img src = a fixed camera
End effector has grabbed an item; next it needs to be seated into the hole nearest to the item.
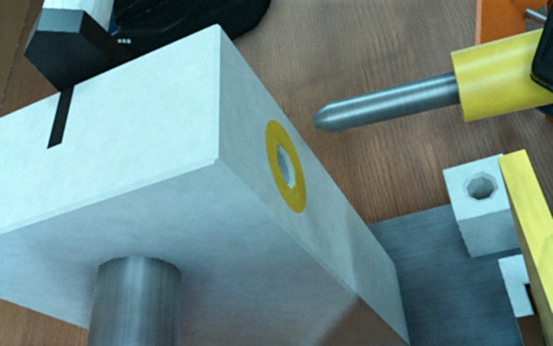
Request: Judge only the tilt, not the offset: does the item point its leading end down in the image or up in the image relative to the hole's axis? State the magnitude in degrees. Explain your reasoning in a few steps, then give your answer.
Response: Leading end at (314, 121)
50 mm back along its center line: (518, 72)
If it were straight, that would be at (513, 53)
The difference has a component of 19.6 px down in the image
At about 4.32 px/mm, that's 19.6 / 4.32 = 4.5 mm
Its tail end leans asin(4.5 / 50) = 5° that way, so its leading end points up in the image
=> 5° up
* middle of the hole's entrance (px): (286, 166)
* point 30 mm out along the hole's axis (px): (396, 131)
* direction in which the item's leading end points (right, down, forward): [-0.92, 0.19, 0.33]
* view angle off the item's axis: 76°
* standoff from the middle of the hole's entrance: 10.3 mm
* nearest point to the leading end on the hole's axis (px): (322, 155)
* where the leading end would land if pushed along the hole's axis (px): (279, 133)
